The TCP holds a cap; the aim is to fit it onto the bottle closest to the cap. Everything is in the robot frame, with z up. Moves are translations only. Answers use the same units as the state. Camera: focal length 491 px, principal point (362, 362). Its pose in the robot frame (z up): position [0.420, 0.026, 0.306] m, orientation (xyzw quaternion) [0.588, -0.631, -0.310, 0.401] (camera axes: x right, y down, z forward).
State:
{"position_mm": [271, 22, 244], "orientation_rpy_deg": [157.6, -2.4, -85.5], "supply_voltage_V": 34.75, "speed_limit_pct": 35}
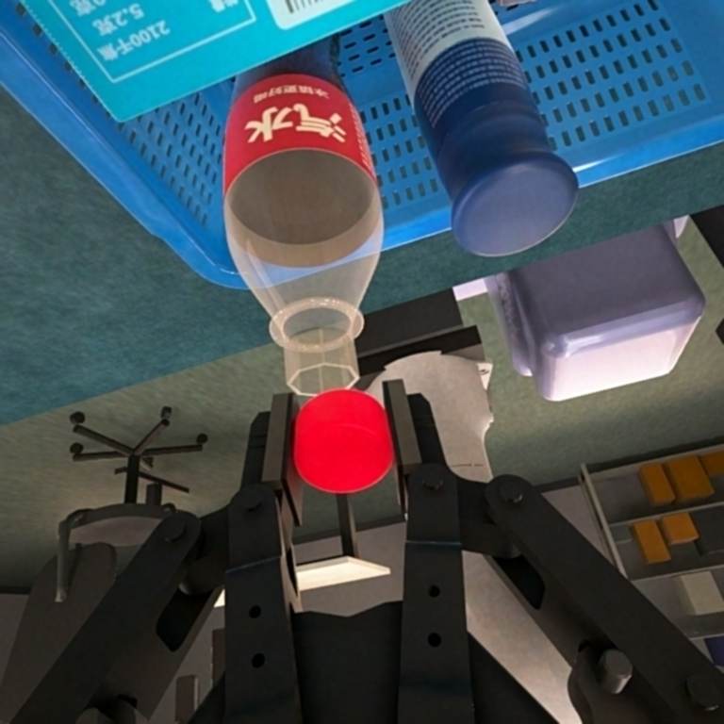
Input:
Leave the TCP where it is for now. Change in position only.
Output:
[0, 0, 0]
